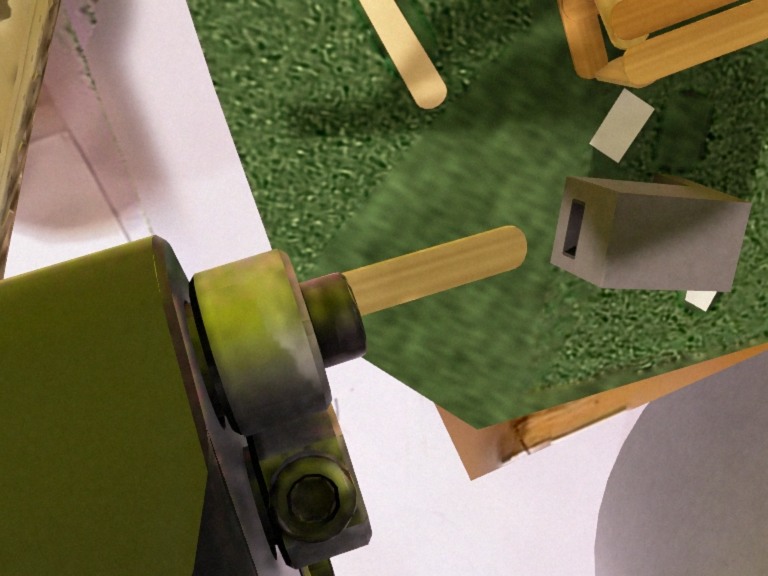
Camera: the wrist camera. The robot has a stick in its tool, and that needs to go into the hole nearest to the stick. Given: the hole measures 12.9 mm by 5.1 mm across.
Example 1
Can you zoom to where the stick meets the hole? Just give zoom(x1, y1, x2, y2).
zoom(398, 50, 768, 420)
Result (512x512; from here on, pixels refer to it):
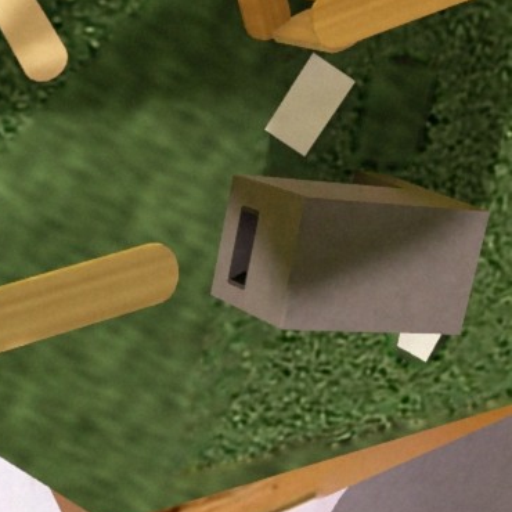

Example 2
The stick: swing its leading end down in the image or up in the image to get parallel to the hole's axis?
down

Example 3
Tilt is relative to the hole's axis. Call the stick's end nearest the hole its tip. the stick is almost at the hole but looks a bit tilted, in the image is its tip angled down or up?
its tip is angled up.

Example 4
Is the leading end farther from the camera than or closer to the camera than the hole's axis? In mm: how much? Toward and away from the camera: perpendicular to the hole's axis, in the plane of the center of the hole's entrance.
closer, 18.2 mm

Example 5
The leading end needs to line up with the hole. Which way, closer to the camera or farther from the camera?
farther

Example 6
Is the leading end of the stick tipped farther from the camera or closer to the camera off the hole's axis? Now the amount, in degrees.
closer, 1 degree

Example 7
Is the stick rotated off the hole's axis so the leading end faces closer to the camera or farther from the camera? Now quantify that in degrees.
closer, 1 degree
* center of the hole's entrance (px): [243, 247]
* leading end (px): [176, 266]
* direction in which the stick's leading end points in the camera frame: [0.90, -0.27, 0.33]
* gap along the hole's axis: 25.1 mm
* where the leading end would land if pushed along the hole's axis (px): [305, 273]
